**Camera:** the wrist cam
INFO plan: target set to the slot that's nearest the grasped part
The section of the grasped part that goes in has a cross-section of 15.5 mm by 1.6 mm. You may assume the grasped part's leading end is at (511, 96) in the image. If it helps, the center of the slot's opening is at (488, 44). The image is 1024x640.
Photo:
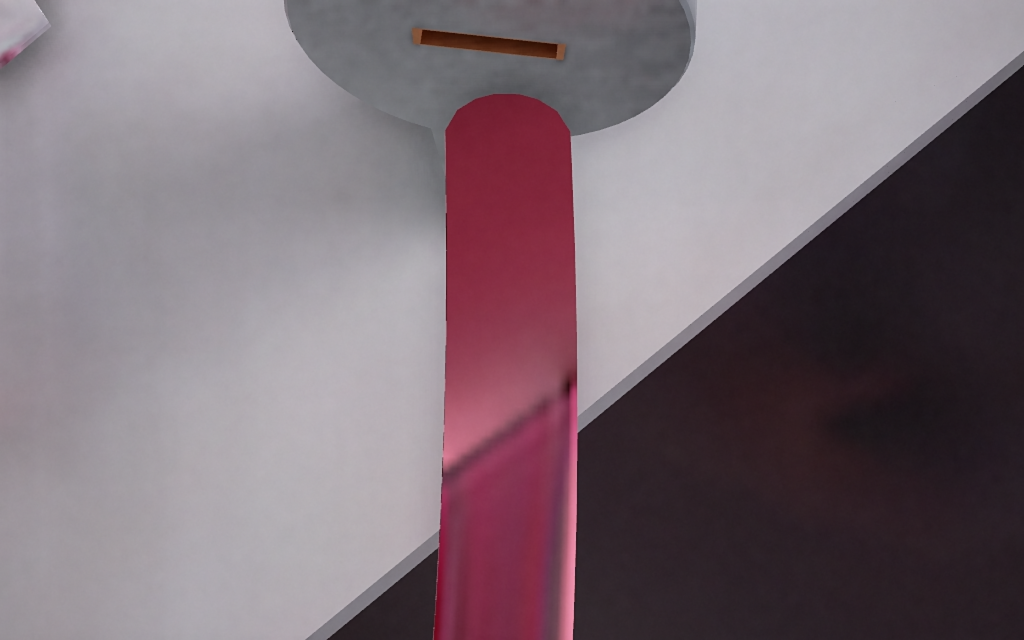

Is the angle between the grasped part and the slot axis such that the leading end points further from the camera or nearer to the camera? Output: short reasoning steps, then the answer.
If it were straight, the grasped part would be seen about 60° from end-on
It's seen about 65° from end-on
Its rear end leans 65 - 60 = 5° further from the camera, so its leading end points nearer to the camera
So: nearer
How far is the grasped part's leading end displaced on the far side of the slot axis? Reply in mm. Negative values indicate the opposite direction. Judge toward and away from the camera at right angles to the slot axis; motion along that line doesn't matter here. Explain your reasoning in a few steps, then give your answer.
Leading end at (511, 96), slot at (488, 44)
Gap along the axis ≈ 7.1 mm
Pushed straight in, it lands at (516, 45)
Its miss has a component of 1.6 px nearer to the camera
Scale that way ≈ 4.57 px/mm
Offset = 1.6 / 4.57 = 0.4 mm
So: -0.4
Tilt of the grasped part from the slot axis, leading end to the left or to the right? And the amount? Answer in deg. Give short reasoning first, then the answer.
Leading end at (511, 96)
50 mm back along its center line: (496, 516)
If it were straight, that would be at (466, 512)
The difference has a component of 31.6 px to the right
At about 9.23 px/mm, that's 31.6 / 9.23 = 3.4 mm
Its rear end leans asin(3.4 / 50) = 4° that way, so its leading end points to the left
So: 4° left
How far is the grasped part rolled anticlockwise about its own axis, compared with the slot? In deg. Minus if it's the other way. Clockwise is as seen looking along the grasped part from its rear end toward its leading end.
-5
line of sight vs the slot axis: 57°
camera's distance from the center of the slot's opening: 12.7 cm
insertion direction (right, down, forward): [0.09, -0.95, 0.30]
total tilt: 7°
